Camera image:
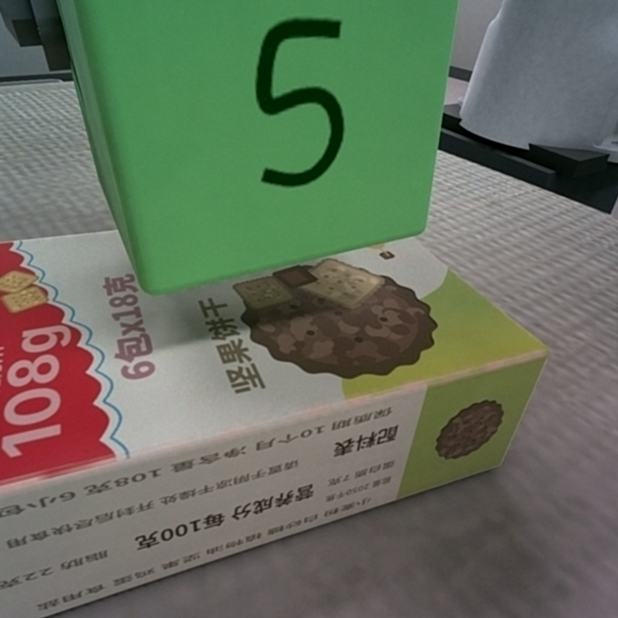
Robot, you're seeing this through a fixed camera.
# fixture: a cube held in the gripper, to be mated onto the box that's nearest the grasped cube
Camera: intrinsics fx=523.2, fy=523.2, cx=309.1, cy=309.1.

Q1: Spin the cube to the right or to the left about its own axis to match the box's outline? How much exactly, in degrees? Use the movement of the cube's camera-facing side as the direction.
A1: 2° left

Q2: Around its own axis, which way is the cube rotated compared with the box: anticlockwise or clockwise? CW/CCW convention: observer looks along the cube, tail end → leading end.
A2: anticlockwise

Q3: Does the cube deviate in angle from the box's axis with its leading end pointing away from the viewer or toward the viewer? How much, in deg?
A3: 1° away

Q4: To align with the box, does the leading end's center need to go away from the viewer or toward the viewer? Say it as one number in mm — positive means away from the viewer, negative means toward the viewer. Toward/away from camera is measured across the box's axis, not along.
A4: -7.1

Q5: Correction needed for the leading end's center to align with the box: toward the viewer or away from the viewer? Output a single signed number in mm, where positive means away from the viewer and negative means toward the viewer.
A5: -7.1

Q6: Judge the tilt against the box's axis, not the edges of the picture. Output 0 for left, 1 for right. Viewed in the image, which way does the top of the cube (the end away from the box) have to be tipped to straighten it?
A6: 1

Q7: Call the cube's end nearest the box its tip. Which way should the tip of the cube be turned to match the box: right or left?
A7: Left

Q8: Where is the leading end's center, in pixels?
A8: (249, 208)

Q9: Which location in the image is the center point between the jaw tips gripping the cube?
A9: (210, 45)

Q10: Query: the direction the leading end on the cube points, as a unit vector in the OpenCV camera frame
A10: [0.00, 0.81, 0.59]

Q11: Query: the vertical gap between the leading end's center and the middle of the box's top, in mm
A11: 23.6

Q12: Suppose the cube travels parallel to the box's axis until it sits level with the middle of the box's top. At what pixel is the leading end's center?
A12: (249, 280)
